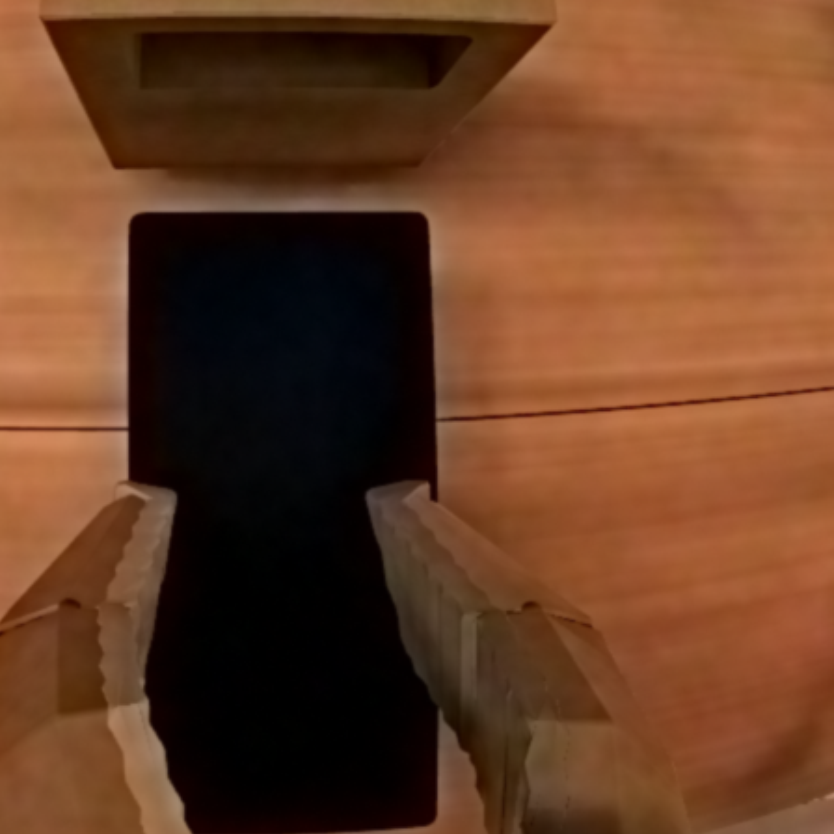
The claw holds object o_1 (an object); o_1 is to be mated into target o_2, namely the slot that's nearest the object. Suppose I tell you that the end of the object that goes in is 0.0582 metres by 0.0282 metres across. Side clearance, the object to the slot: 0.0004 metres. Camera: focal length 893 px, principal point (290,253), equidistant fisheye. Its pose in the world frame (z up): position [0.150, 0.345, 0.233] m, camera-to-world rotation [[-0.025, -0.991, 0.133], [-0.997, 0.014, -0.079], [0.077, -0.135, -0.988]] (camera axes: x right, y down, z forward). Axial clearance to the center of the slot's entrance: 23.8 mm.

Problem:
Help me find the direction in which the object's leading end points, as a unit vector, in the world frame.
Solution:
[1.00, -0.01, -0.01]
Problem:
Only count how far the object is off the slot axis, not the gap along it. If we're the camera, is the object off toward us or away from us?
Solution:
away from us
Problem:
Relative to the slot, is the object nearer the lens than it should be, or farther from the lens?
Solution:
Farther
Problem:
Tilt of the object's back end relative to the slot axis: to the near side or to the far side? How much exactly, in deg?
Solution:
0°
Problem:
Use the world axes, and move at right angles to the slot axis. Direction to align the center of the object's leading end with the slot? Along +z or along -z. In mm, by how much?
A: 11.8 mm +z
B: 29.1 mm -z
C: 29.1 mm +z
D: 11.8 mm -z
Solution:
C
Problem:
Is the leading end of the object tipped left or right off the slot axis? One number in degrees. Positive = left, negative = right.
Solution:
0
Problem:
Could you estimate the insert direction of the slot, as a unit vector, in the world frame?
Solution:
[1.00, 0.00, 0.00]
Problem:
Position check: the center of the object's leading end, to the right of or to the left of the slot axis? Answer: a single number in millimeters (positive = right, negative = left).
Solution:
-3.9
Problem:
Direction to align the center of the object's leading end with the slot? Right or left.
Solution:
Right
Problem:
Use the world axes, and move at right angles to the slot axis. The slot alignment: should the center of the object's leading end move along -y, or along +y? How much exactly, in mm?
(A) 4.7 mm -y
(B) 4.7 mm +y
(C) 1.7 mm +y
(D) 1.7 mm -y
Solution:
D
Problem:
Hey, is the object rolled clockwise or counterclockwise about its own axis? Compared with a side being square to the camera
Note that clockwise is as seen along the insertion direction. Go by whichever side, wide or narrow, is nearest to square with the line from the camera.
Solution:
Clockwise
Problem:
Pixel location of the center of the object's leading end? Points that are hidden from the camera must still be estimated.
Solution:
(276,221)
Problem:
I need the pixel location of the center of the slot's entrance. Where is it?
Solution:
(293,62)
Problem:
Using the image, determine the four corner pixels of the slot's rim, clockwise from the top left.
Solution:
(118,33), (476,36), (435,89), (134,89)
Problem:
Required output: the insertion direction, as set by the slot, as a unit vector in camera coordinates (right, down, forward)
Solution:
[-0.02, -0.99, 0.13]
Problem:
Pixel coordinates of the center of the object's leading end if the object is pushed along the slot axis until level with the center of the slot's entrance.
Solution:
(274,109)
